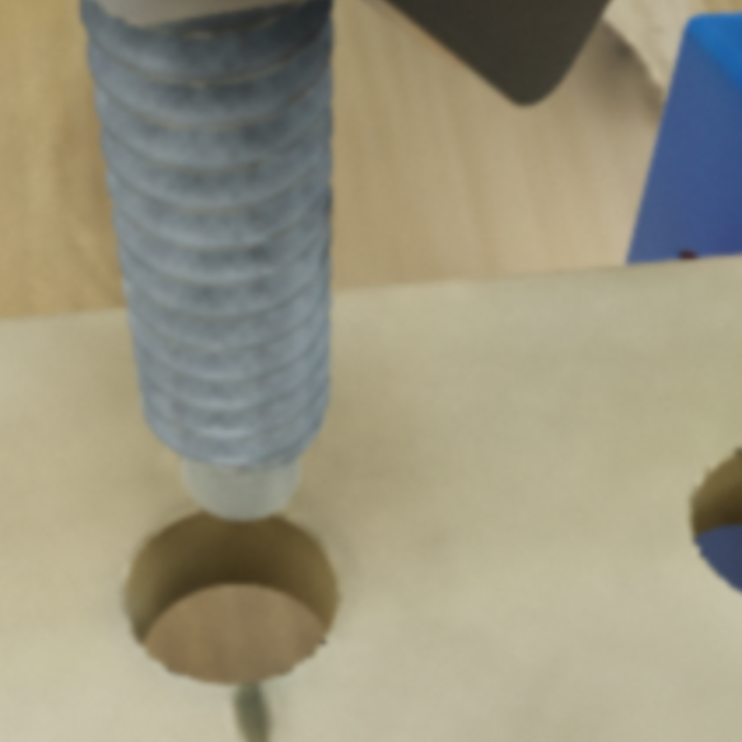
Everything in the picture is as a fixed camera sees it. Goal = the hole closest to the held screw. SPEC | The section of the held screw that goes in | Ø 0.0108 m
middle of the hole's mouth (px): [232, 591]
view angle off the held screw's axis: 36°
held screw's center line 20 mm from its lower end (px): [225, 248]
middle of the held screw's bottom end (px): [242, 477]

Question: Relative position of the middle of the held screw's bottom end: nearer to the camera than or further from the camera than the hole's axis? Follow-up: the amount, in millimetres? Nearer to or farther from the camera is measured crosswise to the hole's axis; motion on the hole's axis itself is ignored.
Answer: further, 2 mm

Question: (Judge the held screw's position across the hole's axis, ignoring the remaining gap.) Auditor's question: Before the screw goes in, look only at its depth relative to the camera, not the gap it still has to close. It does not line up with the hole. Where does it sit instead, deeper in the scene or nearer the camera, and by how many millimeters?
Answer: Deeper in the scene, 2 mm

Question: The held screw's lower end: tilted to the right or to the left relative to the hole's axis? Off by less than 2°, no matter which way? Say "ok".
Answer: ok
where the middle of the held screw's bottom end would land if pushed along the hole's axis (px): [247, 567]
